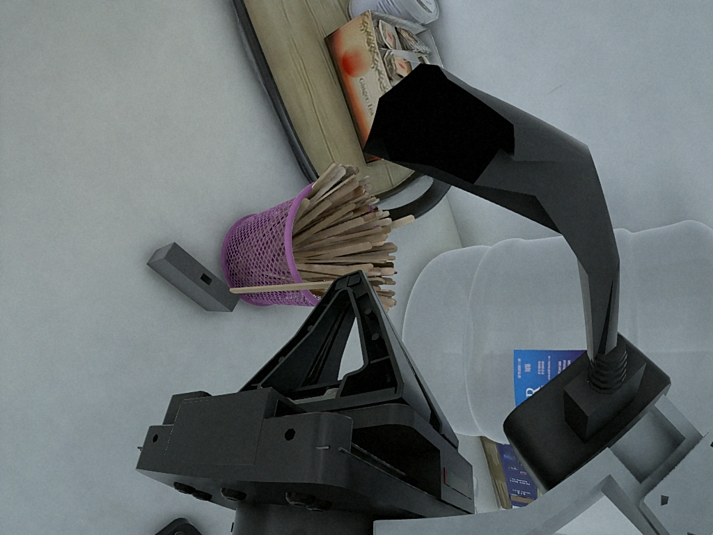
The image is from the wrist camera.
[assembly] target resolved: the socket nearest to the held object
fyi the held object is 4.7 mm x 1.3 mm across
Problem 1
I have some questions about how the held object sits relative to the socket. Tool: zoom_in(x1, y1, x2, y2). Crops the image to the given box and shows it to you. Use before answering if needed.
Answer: zoom_in(180, 240, 280, 340)
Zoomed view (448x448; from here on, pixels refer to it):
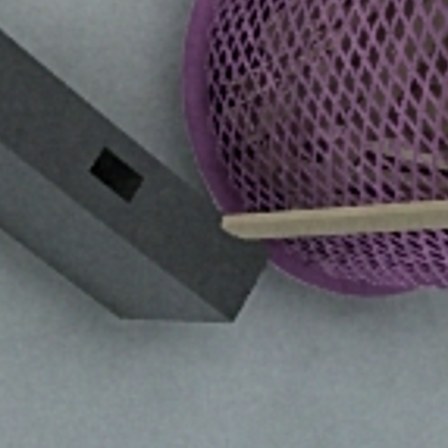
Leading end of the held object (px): [229, 227]
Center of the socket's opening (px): [116, 175]
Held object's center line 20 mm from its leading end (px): [317, 222]
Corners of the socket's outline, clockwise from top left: [104, 145], [144, 178], [129, 203], [88, 171]
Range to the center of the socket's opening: 25.1 cm
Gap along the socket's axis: 23.5 mm
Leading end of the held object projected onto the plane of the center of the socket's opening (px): [157, 232]
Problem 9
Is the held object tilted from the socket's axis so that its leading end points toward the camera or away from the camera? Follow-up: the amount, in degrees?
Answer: Toward, 7.0°
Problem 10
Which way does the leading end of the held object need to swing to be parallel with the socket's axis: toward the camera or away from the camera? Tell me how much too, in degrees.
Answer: Away, 7.0°
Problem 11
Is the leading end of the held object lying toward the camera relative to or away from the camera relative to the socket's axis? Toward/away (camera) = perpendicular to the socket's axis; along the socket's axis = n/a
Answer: Away
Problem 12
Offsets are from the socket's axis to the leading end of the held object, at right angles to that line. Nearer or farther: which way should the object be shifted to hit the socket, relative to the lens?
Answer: Nearer
